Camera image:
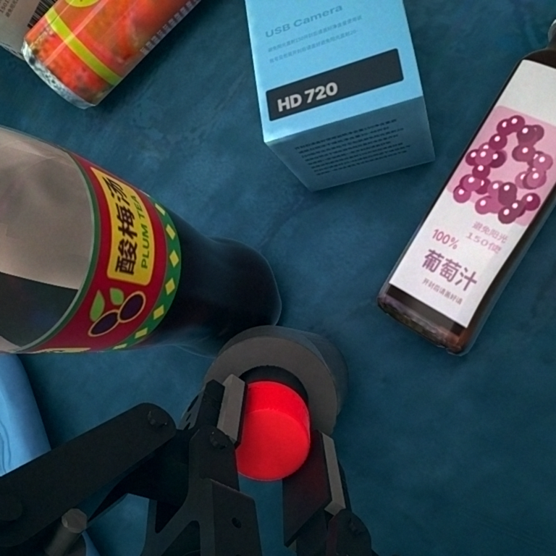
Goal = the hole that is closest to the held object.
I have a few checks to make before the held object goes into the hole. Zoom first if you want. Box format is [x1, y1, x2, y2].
[180, 310, 370, 500]
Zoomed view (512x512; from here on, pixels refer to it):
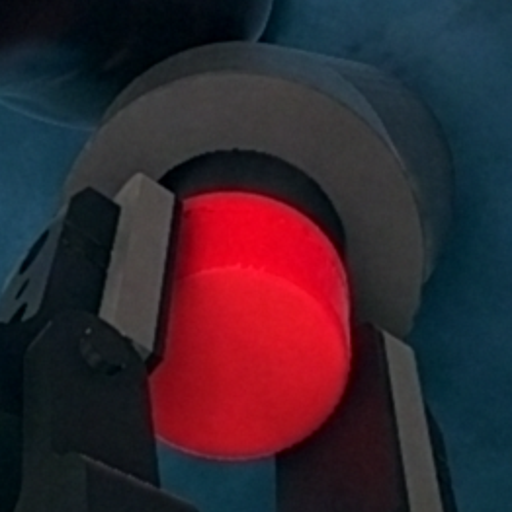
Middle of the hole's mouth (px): [238, 258]
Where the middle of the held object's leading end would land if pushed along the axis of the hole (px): [234, 269]
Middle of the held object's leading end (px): [233, 292]
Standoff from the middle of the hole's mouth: 10.9 mm
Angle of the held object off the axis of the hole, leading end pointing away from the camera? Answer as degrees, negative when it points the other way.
-16
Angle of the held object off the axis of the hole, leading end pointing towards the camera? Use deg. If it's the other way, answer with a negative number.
+16
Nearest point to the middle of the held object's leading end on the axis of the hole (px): [237, 280]
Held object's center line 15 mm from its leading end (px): [228, 359]
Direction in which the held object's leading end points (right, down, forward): [0.02, -0.31, 0.95]
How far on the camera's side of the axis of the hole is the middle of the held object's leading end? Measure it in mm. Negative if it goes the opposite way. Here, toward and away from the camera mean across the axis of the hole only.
-1.7
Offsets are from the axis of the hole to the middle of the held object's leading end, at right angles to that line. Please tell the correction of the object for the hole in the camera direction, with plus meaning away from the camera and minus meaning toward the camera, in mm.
-1.7 mm
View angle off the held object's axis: 33°
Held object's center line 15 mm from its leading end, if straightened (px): [231, 328]
